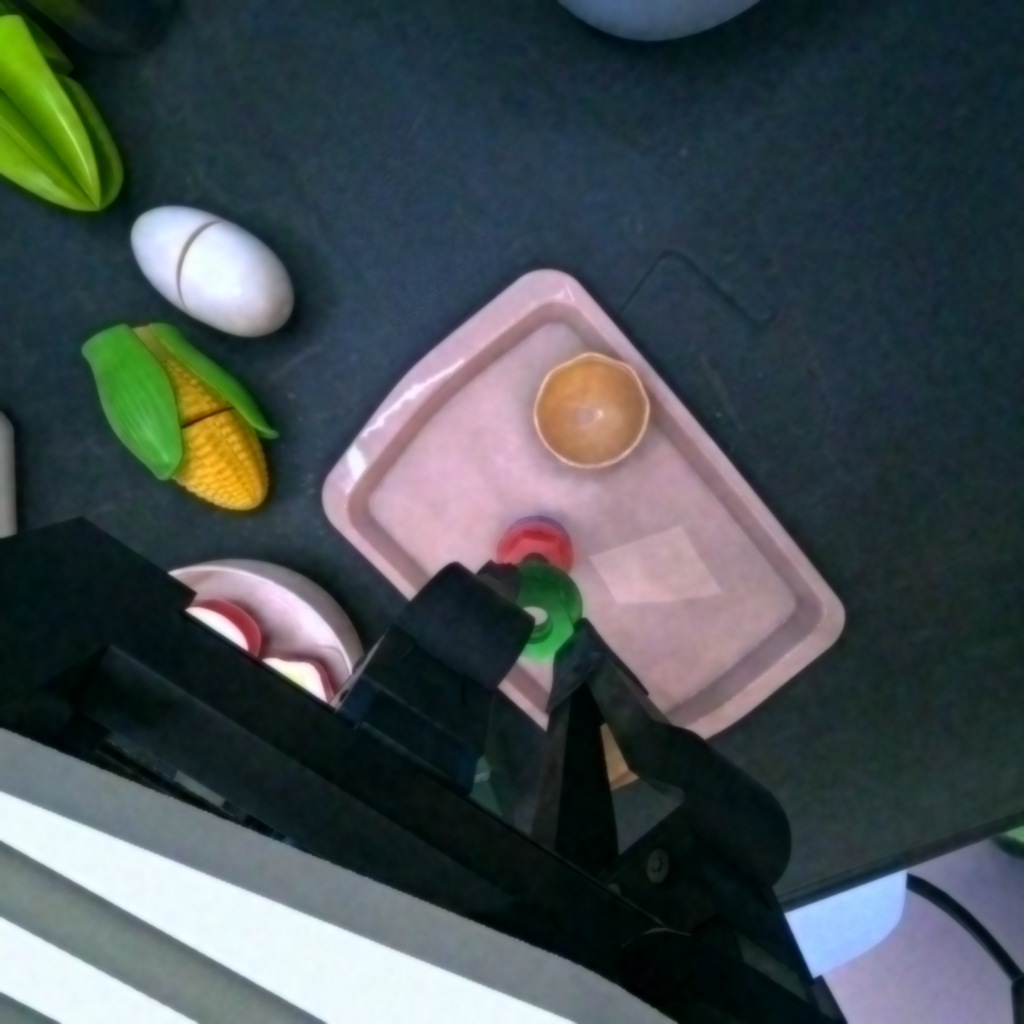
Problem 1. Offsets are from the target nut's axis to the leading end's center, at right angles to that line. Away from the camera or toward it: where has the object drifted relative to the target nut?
Away from it
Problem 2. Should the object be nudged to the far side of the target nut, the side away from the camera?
No
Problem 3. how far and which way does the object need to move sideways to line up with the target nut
1.1 mm right
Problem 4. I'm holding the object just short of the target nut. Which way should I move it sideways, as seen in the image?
Right.
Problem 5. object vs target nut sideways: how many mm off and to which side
1.1 mm, left
